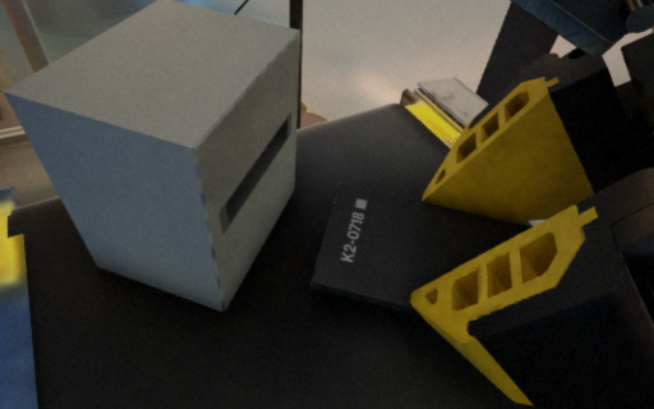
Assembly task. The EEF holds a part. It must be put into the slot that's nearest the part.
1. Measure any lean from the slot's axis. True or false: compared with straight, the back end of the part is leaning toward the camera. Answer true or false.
false
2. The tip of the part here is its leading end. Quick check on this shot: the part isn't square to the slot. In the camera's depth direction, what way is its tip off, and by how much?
Toward the camera, 3°
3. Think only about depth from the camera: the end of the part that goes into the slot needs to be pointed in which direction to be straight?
Away from the camera
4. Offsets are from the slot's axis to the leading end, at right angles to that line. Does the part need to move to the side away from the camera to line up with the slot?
No
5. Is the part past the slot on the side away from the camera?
Yes
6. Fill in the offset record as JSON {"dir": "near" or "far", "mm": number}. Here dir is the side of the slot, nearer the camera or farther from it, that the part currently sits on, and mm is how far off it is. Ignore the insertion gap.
{"dir": "far", "mm": 23}
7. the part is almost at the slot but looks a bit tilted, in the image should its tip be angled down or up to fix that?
its tip should be angled up.
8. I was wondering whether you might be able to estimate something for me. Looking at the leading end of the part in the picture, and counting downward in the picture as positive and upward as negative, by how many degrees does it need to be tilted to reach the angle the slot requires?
-4°
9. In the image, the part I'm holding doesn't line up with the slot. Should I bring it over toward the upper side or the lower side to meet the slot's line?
upper
